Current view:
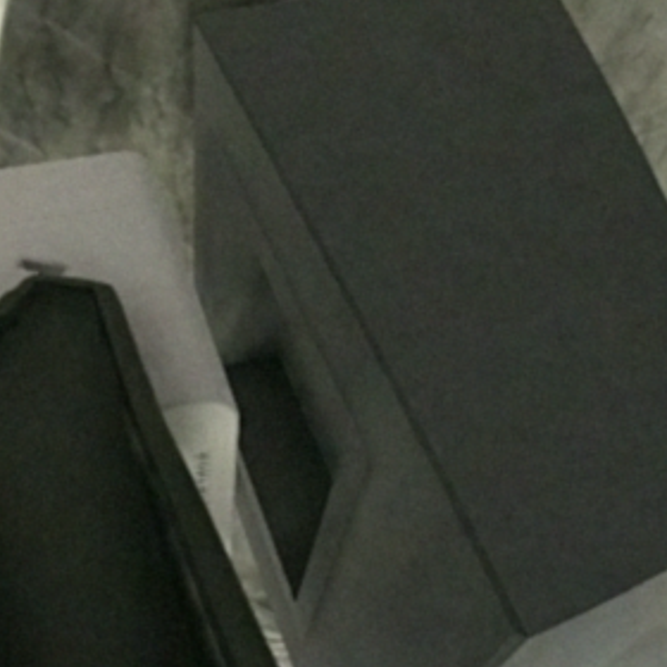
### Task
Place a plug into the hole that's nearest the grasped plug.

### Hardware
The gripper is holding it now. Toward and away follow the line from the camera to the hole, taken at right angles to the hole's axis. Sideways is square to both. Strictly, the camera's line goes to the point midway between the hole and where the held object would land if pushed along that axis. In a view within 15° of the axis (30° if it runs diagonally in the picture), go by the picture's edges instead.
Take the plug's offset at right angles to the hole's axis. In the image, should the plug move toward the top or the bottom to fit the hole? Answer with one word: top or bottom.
bottom
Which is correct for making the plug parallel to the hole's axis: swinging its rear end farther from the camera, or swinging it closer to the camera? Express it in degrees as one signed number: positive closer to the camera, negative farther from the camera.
1.4
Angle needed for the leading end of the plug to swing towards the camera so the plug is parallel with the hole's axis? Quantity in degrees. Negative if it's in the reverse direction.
-1.4
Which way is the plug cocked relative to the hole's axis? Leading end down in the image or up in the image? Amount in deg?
1.8 deg down
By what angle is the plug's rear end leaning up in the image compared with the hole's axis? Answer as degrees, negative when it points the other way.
1.8
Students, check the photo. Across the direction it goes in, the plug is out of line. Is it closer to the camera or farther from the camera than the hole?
Closer
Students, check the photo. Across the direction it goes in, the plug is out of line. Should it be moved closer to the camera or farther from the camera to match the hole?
Farther
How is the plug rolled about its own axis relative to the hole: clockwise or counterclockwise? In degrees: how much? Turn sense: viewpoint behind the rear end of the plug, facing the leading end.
4.7 deg counterclockwise
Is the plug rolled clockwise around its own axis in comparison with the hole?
no
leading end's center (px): (192, 375)
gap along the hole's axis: 12 mm
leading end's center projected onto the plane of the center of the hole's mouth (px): (257, 360)
